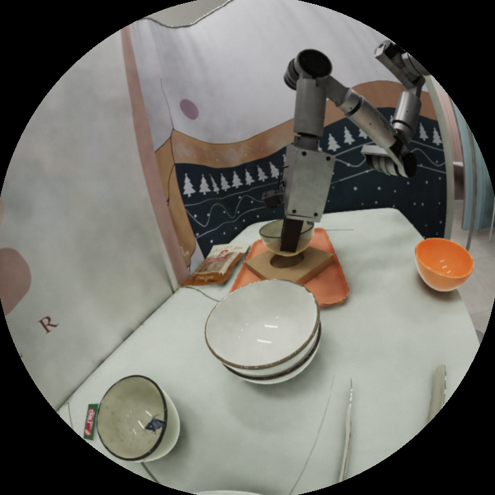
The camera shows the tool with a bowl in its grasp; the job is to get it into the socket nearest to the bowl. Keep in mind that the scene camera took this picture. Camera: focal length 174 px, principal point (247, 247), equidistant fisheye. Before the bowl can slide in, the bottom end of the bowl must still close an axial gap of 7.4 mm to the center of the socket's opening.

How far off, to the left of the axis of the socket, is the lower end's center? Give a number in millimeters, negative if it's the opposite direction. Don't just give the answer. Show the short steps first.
Lower end at (290, 251), socket at (287, 258)
Gap along the axis ≈ 7.4 mm
Pushed straight in, it lands at (290, 254)
Its miss has a component of 4.7 px to the right
Scale that way ≈ 0.46 px/mm
Offset = 4.7 / 0.46 = 10.2 mm
Answer: -10.2

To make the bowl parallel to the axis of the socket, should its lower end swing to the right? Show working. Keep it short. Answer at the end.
Lower end at (290, 251)
10 mm back along its center line: (289, 246)
If it were straight, that would be at (289, 247)
The difference has a component of 0.4 px to the right
At about 0.46 px/mm, that's 0.4 / 0.46 = 0.9 mm
Its top leans asin(0.9 / 10) = 5° that way, so its lower end points to the left
Answer: Yes
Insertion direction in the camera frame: [0.31, 0.87, 0.38]
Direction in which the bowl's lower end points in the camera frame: [0.24, 0.89, 0.39]
